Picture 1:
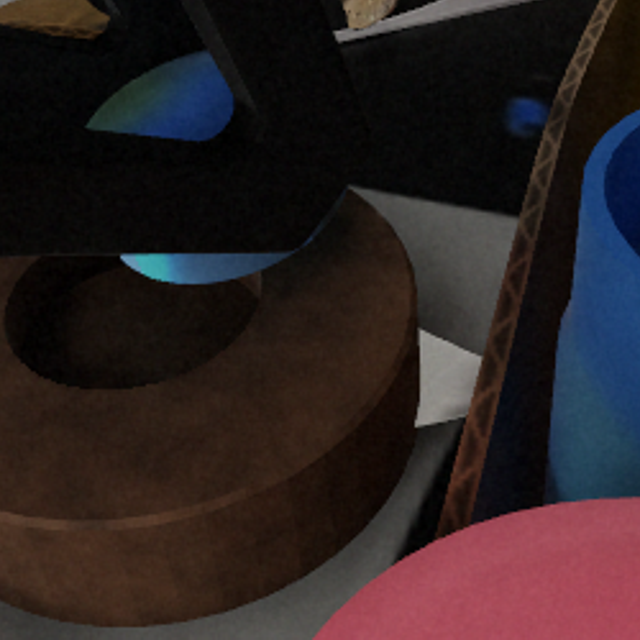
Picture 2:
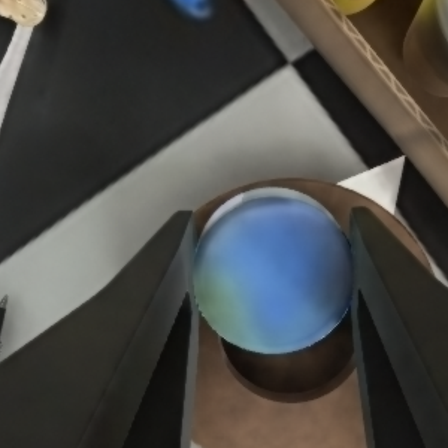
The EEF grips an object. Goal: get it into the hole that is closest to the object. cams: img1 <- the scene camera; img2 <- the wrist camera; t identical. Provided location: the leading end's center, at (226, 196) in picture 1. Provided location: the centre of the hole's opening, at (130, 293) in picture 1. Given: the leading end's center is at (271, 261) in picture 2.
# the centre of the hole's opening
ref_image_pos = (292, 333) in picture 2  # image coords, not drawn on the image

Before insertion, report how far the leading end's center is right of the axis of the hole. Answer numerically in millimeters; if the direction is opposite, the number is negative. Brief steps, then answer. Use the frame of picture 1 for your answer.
Leading end at (226, 196), hole at (130, 293)
Gap along the axis ≈ 4.6 mm
Pushed straight in, it lands at (231, 228)
Its miss has a component of 111.3 px right
Scale that way ≈ 8.66 px/mm
Offset = 111.3 / 8.66 = 12.9 mm
Answer: 12.9
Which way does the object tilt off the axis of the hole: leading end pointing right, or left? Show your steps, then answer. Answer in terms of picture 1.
Leading end at (226, 196)
10 mm back along its center line: (200, 129)
If it were straight, that would be at (214, 123)
The difference has a component of 14.4 px left
At about 9.05 px/mm, that's 14.4 / 9.05 = 1.6 mm
Its tail end leans asin(1.6 / 10) = 9° that way, so its leading end points right
Answer: Right
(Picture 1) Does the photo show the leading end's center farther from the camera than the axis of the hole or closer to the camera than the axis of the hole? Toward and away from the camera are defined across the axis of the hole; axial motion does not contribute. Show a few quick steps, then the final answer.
Leading end at (226, 196), hole at (130, 293)
Gap along the axis ≈ 4.6 mm
Pushed straight in, it lands at (231, 228)
Its miss has a component of 44.5 px farther from the camera
Scale that way ≈ 5.31 px/mm
Offset = 44.5 / 5.31 = 8.4 mm
Answer: Farther
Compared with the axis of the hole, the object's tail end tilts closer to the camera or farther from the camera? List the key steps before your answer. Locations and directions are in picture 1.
If it were straight, the object would be seen about 55° from end-on
It's seen about 53° from end-on
Its tail end leans 55 - 53 = 2° closer to the camera, so its leading end points farther from the camera
Answer: Closer
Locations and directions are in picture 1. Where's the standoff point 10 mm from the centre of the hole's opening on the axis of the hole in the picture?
(113, 222)
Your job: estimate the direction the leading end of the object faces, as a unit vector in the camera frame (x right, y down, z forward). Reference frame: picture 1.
[0.34, 0.76, 0.56]
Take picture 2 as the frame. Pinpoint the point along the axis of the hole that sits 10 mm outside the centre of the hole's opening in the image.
(296, 343)
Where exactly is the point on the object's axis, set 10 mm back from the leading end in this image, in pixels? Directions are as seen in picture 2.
(273, 275)
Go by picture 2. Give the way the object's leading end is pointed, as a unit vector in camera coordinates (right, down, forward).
[-0.05, -0.01, 1.00]
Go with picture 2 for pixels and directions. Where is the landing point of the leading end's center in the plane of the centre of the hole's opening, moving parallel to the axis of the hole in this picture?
(270, 259)
